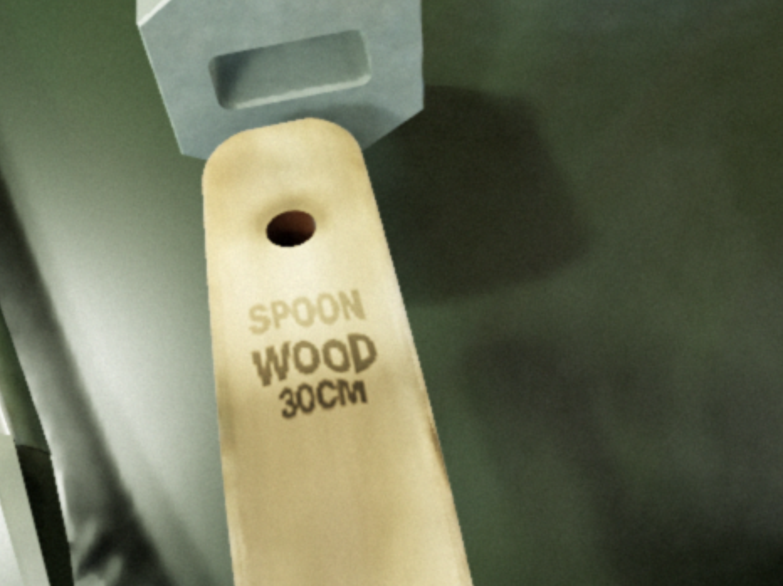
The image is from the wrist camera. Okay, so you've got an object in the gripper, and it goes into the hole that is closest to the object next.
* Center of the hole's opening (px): x=291, y=70
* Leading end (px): x=278, y=140
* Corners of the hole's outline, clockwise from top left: x=205, y=57, x=367, y=26, x=373, y=83, x=220, y=112
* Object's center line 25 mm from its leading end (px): x=300, y=269
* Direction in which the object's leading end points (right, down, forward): [-0.15, -0.79, 0.59]
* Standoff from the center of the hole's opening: 12.7 mm
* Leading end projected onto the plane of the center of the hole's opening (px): x=269, y=86
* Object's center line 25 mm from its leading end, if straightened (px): x=298, y=270
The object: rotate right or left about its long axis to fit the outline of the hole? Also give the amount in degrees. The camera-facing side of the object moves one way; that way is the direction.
0 degrees
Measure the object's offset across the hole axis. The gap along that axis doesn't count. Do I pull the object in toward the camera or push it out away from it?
Pull it in toward the camera, 1.9 mm.
